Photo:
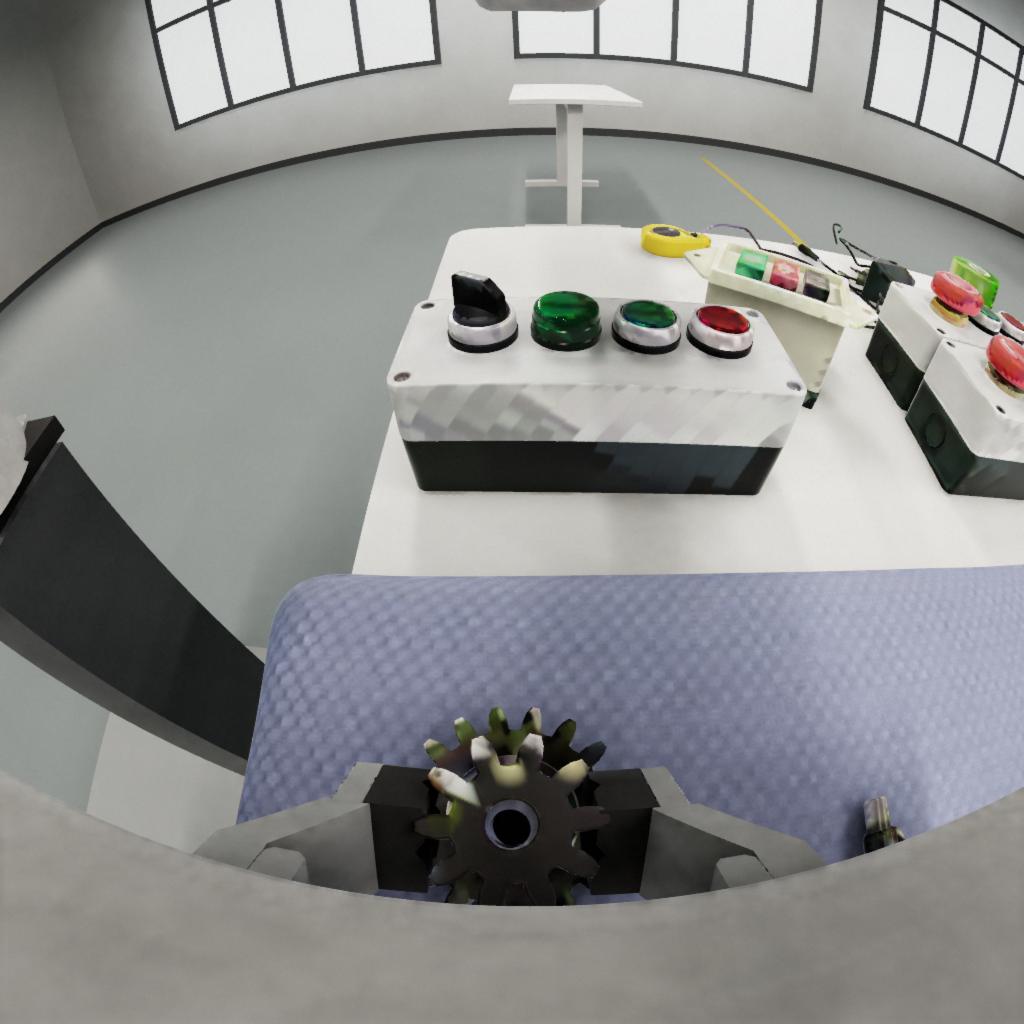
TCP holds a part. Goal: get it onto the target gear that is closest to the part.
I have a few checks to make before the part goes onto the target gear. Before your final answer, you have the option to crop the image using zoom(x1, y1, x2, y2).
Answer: zoom(360, 650, 610, 900)
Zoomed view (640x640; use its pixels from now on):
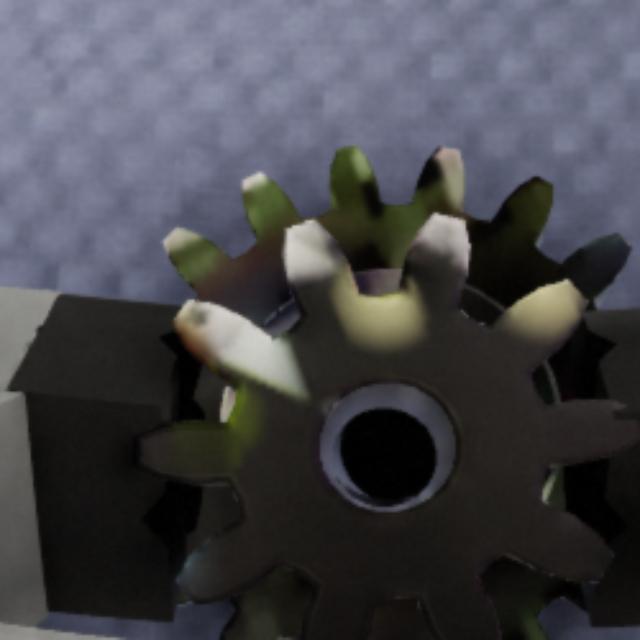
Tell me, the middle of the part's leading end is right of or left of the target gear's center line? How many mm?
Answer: 0.3 mm left
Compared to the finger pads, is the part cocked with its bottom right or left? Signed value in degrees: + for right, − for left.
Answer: 0
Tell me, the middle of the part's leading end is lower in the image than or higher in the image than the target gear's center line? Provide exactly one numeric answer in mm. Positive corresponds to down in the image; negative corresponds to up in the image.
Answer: 2.7
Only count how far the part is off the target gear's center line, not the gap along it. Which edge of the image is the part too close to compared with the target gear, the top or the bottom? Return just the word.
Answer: bottom
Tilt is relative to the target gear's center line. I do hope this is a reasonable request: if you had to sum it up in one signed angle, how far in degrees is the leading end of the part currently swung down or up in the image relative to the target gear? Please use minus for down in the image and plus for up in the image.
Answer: +2°
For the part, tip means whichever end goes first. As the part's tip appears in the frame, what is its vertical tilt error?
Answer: Tip tilted up
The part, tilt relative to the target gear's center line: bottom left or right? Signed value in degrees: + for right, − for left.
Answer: -3
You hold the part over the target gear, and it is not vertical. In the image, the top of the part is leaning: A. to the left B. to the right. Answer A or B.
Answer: B
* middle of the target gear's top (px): (389, 427)
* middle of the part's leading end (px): (383, 457)
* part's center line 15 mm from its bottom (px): (385, 451)
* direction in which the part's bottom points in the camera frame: [-0.01, 0.60, 0.80]
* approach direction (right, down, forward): [0.04, 0.62, 0.78]
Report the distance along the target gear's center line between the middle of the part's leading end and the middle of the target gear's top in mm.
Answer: Unclear from nearly end-on: roughly 0 to 7 mm. A side view would help.
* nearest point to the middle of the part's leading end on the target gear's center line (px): (387, 424)
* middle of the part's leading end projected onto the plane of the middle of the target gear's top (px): (385, 459)
